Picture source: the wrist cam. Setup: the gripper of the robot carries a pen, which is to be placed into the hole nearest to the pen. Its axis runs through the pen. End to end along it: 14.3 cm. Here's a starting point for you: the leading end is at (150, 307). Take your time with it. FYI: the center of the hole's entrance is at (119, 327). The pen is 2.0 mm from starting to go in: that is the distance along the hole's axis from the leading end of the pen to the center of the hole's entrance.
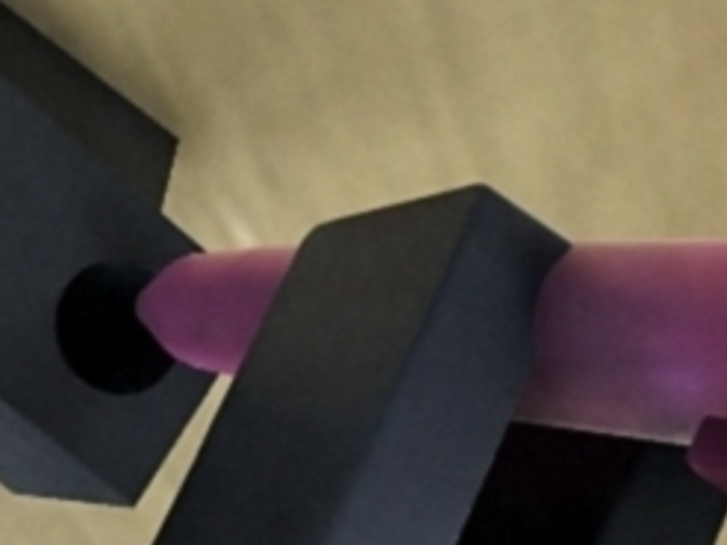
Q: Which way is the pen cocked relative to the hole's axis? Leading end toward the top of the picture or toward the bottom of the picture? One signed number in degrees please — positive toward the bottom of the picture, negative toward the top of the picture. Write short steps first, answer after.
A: Leading end at (150, 307)
50 mm back along its center line: (410, 325)
If it were straight, that would be at (485, 282)
The difference has a component of 37.3 px toward the bottom of the picture
At about 15.41 px/mm, that's 37.3 / 15.41 = 2.4 mm
Its back end leans asin(2.4 / 50) = 3° that way, so its leading end points toward the top of the picture
=> -3

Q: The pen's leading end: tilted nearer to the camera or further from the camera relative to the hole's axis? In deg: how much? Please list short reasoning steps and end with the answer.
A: If it were straight, the pen would be seen about 26° from end-on
It's seen about 20° from end-on
Its back end leans 26 - 20 = 6° nearer to the camera, so its leading end points further from the camera
=> 6 degrees further

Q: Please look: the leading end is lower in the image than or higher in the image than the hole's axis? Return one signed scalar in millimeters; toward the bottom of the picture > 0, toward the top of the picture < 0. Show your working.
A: Leading end at (150, 307), hole at (119, 327)
Gap along the axis ≈ 2.0 mm
Pushed straight in, it lands at (140, 307)
Its miss has a component of 18.2 px toward the top of the picture
Scale that way ≈ 11.53 px/mm
Offset = 18.2 / 11.53 = 1.6 mm
=> -1.6

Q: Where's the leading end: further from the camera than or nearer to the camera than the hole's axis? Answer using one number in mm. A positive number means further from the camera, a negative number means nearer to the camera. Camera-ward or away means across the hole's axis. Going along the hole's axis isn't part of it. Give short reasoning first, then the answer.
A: Leading end at (150, 307), hole at (119, 327)
Gap along the axis ≈ 2.0 mm
Pushed straight in, it lands at (140, 307)
Its miss has a component of 22.6 px further from the camera
Scale that way ≈ 10.4 px/mm
Offset = 22.6 / 10.4 = 2.2 mm
=> +2.2

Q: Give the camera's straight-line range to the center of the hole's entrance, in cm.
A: 18.5 cm

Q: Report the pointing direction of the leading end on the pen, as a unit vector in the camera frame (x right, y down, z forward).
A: [-0.37, 0.01, 0.93]

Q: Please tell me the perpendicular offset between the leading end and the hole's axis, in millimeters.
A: 2.7
